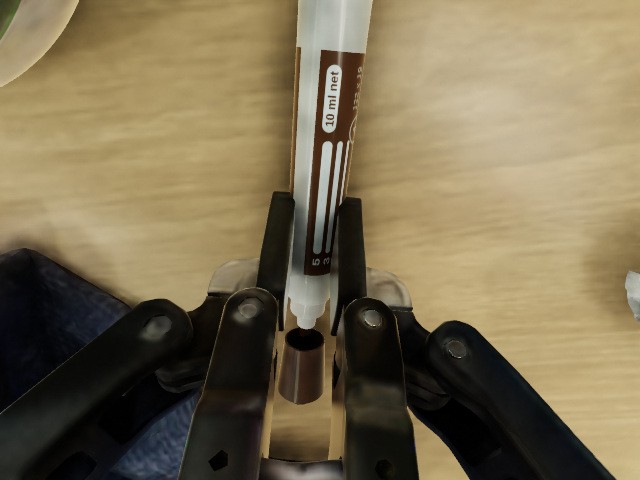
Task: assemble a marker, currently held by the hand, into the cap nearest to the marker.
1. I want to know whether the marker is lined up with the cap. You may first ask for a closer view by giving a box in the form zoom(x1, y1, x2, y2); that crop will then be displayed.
zoom(250, 250, 380, 380)
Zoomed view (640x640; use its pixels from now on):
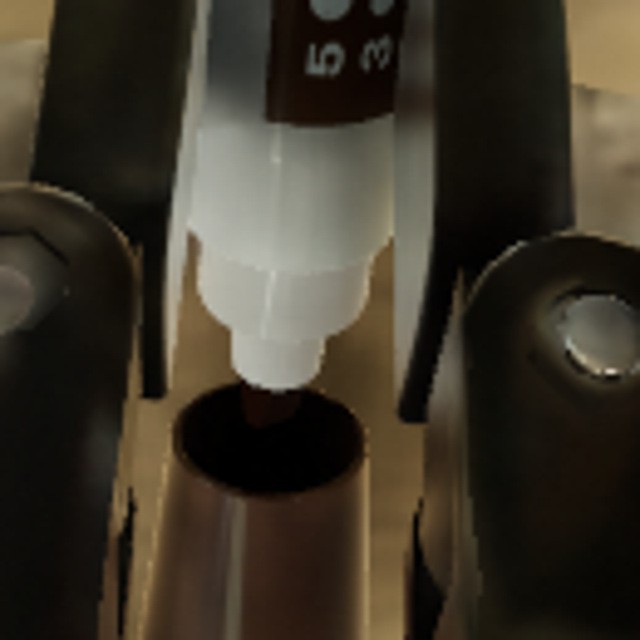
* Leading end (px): [274, 425]
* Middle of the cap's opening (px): [269, 435]
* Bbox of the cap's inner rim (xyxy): [179, 383, 360, 493]
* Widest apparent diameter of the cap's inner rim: 181 px
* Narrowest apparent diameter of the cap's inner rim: 110 px
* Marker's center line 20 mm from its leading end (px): [294, 211]
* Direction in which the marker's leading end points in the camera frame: [-0.09, 0.88, 0.46]
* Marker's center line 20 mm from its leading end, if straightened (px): [293, 196]
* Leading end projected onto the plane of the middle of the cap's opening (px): [273, 439]
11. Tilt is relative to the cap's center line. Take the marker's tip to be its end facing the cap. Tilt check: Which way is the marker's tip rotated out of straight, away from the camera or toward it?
The tip is rotated 6° away from the camera.
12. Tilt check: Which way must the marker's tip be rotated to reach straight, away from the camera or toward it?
The tip must be rotated 6° toward the camera.
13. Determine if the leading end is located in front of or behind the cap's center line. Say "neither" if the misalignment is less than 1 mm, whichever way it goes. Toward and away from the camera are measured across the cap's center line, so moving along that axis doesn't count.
neither
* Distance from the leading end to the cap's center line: 0.5 mm
